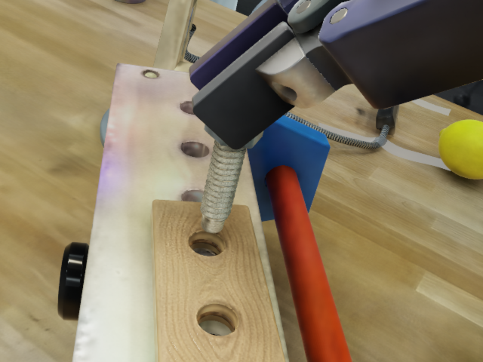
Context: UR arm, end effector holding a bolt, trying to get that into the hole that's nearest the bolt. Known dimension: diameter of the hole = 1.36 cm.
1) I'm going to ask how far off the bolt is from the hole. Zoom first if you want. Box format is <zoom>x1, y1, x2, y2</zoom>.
<zoom>120, 120, 290, 290</zoom>
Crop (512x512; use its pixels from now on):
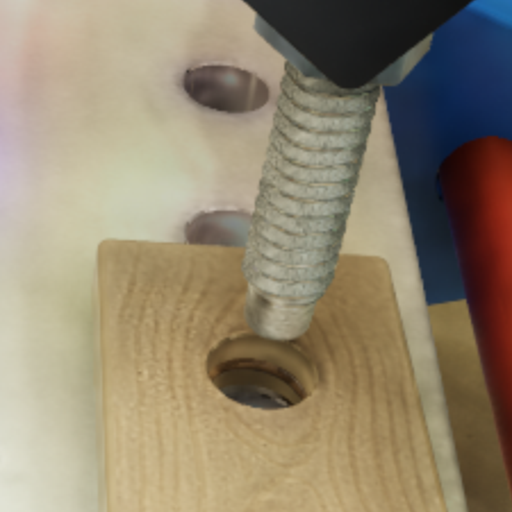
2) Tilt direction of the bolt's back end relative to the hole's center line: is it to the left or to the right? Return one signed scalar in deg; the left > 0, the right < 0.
-1
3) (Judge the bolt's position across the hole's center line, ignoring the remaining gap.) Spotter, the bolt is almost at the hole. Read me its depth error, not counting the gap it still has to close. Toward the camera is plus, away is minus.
-5 mm
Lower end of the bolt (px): (275, 321)
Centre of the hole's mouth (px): (262, 370)
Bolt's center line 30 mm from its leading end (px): (321, 125)
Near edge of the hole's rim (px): (254, 406)
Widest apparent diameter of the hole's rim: 109 px
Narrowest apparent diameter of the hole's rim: 71 px
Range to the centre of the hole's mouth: 22.6 cm
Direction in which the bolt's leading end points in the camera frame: [-0.20, 0.81, 0.55]
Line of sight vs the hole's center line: 49°
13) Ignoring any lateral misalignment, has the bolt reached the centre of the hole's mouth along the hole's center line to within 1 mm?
No
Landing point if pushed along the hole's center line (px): (270, 347)
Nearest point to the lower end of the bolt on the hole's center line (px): (267, 344)
